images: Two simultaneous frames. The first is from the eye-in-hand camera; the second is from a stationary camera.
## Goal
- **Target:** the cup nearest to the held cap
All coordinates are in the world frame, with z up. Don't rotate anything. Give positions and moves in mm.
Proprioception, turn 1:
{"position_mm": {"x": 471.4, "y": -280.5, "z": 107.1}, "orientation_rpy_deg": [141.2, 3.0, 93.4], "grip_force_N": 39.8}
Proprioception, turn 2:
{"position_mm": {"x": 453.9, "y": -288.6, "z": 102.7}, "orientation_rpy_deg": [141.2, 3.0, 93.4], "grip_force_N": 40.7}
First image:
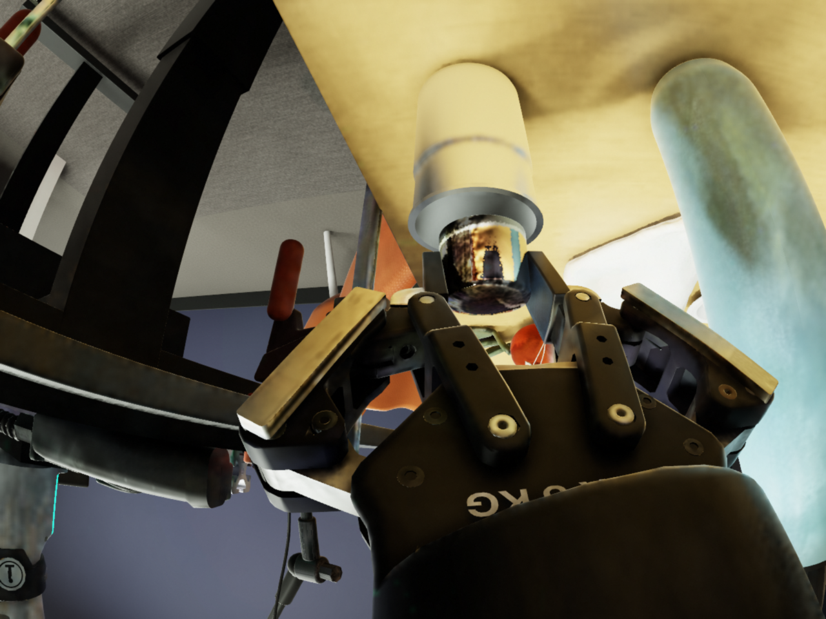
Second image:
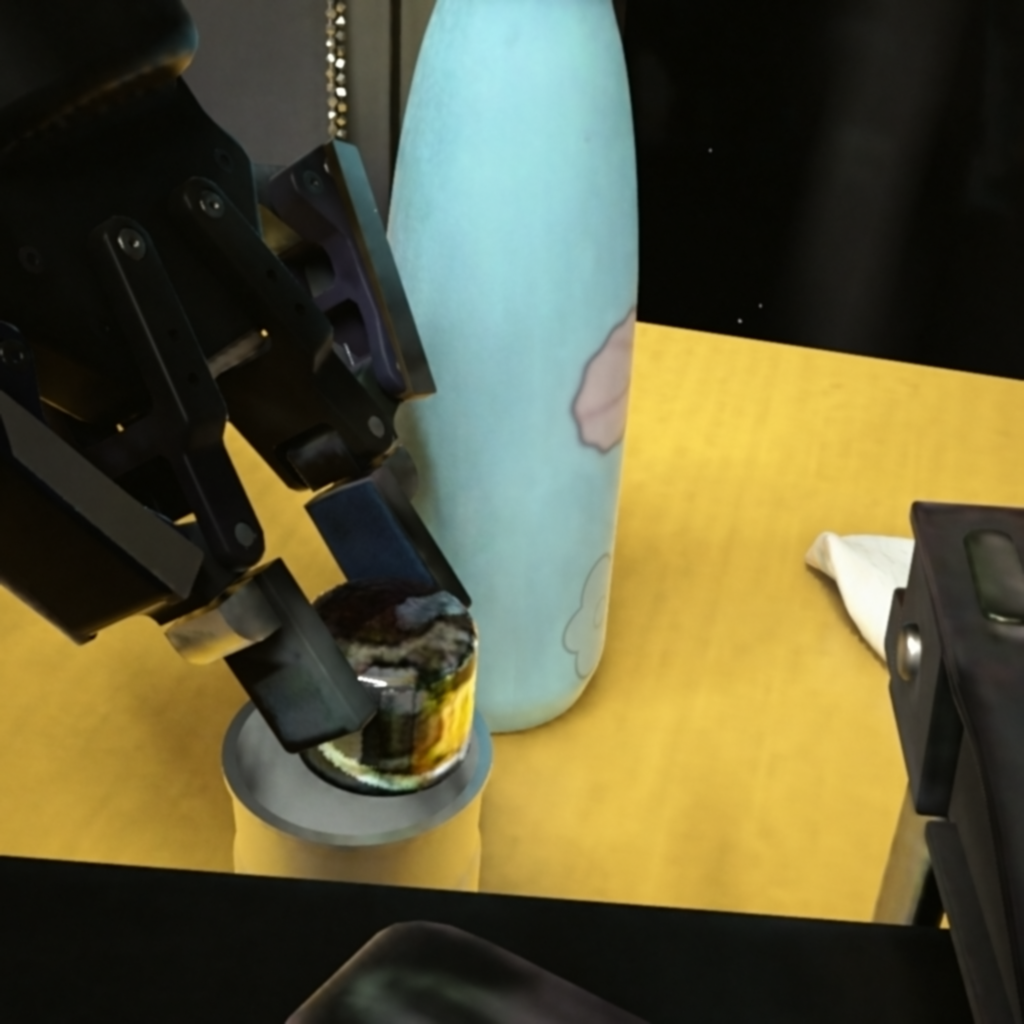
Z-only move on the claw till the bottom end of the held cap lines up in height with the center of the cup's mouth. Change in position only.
{"x": 0.0, "y": 0.0, "z": -2.7}
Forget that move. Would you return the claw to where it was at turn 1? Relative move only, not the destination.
{"x": 17.5, "y": 8.1, "z": 4.4}
